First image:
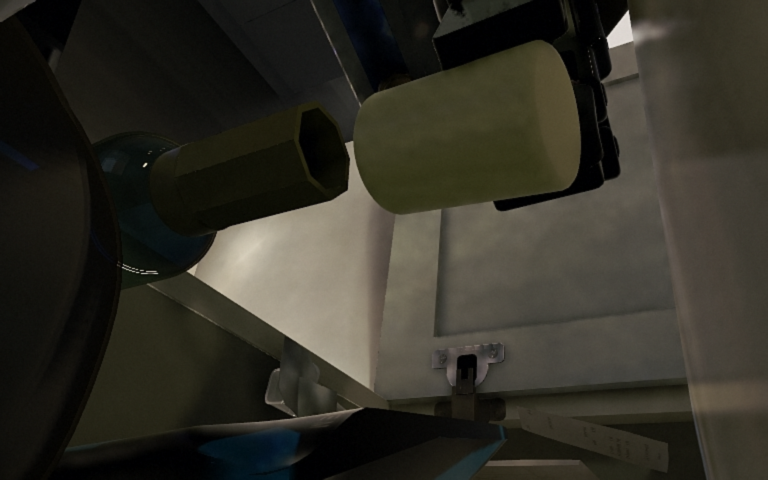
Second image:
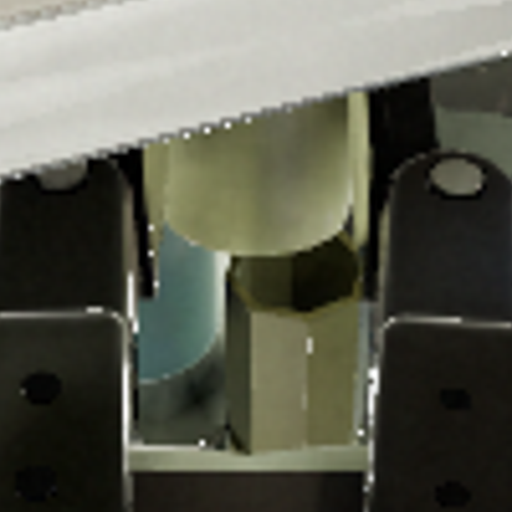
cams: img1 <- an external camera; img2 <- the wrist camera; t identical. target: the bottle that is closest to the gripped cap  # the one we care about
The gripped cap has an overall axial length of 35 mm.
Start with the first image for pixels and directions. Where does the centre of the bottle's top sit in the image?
[324, 149]
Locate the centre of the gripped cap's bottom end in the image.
[389, 155]
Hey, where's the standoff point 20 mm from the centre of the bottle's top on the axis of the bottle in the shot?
[414, 122]
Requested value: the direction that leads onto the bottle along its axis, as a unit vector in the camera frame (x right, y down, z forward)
[-0.89, 0.19, 0.42]
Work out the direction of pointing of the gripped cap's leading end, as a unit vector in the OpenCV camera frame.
[-0.81, 0.09, 0.58]
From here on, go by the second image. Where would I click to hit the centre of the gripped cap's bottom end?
[256, 213]
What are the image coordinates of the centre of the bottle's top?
[298, 269]
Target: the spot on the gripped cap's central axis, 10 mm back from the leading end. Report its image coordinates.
[257, 144]
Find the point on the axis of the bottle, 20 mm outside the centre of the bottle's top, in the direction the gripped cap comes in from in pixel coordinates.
[299, 154]
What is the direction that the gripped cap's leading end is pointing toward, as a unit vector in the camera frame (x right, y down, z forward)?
[0.01, 0.90, 0.43]
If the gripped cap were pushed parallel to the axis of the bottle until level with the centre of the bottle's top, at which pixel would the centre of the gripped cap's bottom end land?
[256, 278]
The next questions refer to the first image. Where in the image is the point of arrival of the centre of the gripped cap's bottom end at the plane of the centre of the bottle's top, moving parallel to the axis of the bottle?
[339, 169]
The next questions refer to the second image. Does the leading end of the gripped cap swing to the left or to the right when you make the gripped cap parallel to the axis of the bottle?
Right
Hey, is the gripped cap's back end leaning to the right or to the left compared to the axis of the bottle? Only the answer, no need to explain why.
Right
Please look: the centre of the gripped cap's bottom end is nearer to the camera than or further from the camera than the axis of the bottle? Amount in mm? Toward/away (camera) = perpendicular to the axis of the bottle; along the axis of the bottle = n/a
Nearer, 1.9 mm
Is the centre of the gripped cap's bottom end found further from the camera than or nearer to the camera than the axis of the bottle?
Nearer
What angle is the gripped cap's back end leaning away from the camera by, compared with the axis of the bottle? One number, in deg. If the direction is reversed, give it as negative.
12
